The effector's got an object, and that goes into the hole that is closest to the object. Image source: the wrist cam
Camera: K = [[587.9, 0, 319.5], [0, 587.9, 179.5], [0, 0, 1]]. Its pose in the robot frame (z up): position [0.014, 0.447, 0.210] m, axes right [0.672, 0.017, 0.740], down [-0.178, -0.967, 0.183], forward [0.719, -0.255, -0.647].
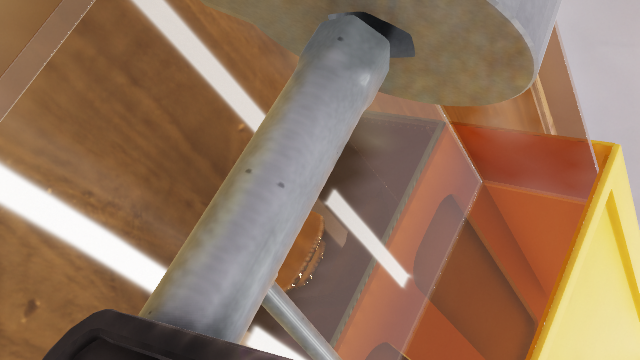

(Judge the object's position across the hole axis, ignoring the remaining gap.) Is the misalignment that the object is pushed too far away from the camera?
No
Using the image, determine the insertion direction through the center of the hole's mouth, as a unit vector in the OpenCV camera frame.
[0.35, -0.92, 0.14]
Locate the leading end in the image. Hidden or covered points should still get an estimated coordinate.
[354, 47]
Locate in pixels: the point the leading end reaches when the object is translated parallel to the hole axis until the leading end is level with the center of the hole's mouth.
[368, 13]
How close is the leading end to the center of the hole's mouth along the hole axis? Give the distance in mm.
7.7 mm
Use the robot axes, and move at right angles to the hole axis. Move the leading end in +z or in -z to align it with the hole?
-z
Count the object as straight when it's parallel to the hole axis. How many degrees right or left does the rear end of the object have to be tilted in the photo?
7° right.
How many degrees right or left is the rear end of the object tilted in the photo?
7° left.
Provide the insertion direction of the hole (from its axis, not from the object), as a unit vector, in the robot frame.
[0.51, 0.86, 0.00]
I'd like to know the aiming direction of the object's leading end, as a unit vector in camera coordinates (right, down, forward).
[0.42, -0.77, 0.48]
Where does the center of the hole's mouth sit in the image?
[372, 36]
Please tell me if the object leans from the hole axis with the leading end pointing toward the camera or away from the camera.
Away
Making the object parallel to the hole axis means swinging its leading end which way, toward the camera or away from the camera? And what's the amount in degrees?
Toward, 21 degrees
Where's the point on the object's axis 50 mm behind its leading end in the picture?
[233, 253]
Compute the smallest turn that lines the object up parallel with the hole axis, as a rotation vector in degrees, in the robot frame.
[7, -4, 20]
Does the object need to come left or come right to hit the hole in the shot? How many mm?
Right, 2.5 mm
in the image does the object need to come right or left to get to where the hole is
right
